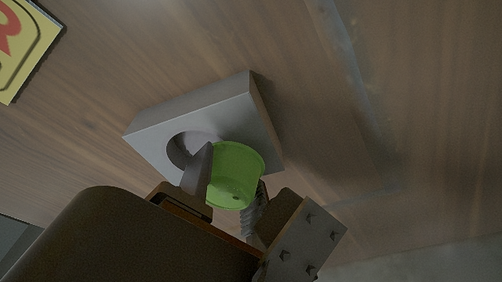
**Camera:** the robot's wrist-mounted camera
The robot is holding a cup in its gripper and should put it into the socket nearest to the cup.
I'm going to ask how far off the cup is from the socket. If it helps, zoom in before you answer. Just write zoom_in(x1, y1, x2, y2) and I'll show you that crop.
zoom_in(150, 30, 370, 250)
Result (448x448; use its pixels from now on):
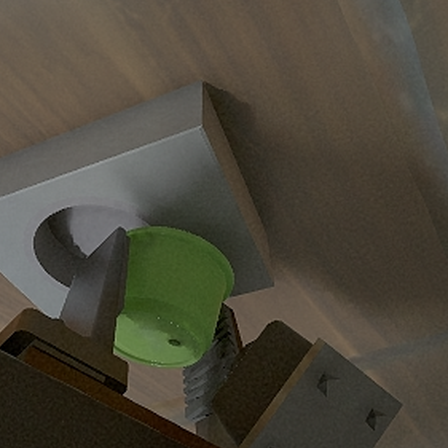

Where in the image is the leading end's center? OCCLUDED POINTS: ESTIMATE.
(170, 270)

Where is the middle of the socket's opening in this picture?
(101, 255)

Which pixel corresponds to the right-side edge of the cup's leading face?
(232, 287)

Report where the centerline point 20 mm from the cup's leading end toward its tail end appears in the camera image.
(157, 314)

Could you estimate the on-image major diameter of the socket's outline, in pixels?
135

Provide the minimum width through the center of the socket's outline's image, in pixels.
90

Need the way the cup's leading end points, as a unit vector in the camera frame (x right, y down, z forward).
[0.17, -0.71, 0.68]

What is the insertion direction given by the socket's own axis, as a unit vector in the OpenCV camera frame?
[0.00, -0.67, 0.74]

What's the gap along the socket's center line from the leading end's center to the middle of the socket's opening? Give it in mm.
8 mm

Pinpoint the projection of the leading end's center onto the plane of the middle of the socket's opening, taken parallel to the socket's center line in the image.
(171, 256)

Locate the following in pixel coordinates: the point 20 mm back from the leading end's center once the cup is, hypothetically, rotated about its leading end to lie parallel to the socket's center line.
(167, 312)

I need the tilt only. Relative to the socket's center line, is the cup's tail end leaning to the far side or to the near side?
Far side

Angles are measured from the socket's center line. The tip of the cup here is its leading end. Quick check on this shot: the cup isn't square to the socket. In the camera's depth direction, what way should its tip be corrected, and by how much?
Away from the camera, 6°

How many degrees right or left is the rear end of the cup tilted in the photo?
9° left.

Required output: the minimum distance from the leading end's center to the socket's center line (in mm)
28
